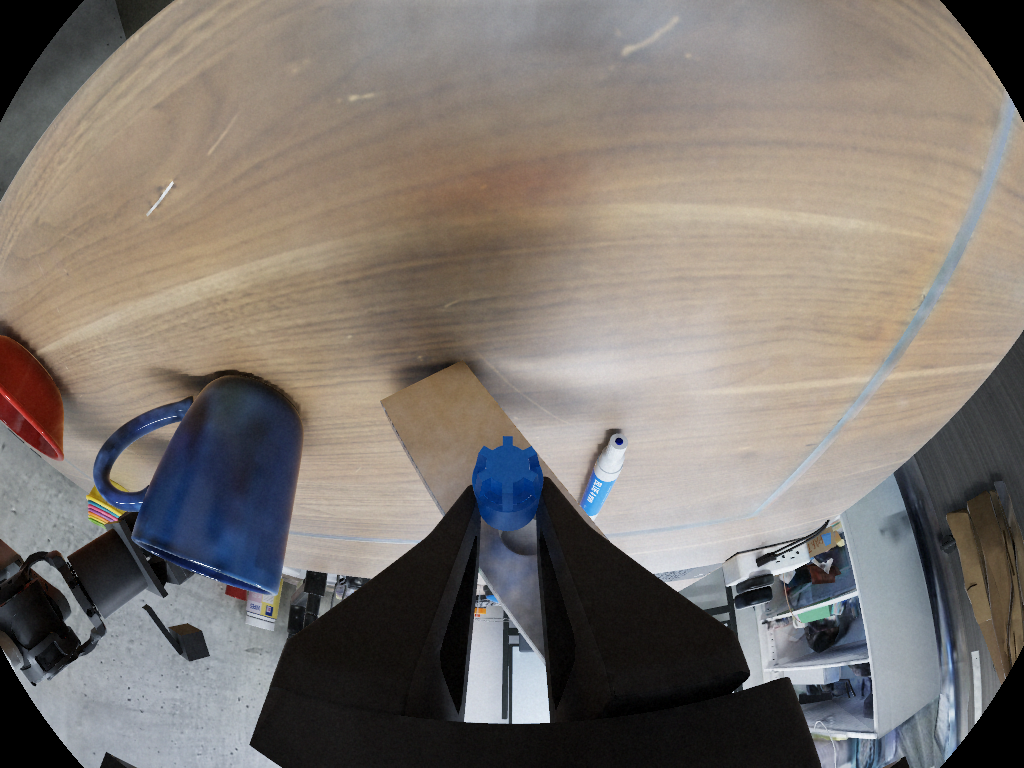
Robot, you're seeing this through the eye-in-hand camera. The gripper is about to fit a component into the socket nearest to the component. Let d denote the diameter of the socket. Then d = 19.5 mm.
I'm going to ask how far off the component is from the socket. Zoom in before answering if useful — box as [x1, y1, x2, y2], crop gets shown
[400, 430, 570, 600]
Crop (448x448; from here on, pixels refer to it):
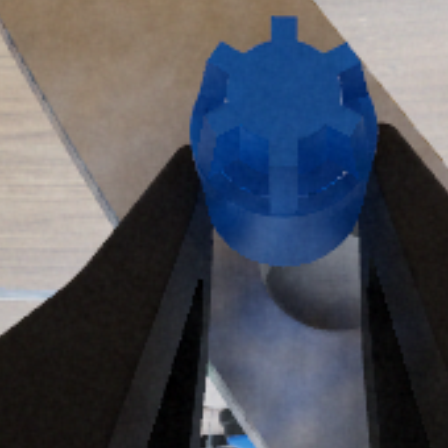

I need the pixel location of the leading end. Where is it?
(284, 192)

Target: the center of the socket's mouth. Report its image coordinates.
(335, 259)

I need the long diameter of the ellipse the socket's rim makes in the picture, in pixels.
151 px

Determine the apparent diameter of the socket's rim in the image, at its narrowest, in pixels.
140 px

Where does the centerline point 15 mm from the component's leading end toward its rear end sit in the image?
(283, 144)

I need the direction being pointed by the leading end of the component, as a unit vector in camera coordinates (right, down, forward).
[-0.01, 0.59, 0.81]

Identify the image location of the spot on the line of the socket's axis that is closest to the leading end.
(340, 205)

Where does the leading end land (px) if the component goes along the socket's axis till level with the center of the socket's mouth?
(286, 247)

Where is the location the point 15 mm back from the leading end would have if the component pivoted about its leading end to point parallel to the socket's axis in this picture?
(281, 137)

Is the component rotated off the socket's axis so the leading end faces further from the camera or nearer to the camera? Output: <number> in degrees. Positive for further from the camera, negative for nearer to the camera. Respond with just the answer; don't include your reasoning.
2.7

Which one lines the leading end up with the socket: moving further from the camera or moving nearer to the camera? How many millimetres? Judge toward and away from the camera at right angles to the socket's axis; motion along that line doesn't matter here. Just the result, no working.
nearer, 1.4 mm

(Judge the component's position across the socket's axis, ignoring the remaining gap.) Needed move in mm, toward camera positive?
1.4 mm

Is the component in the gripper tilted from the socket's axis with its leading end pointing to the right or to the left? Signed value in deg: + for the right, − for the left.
-0.9
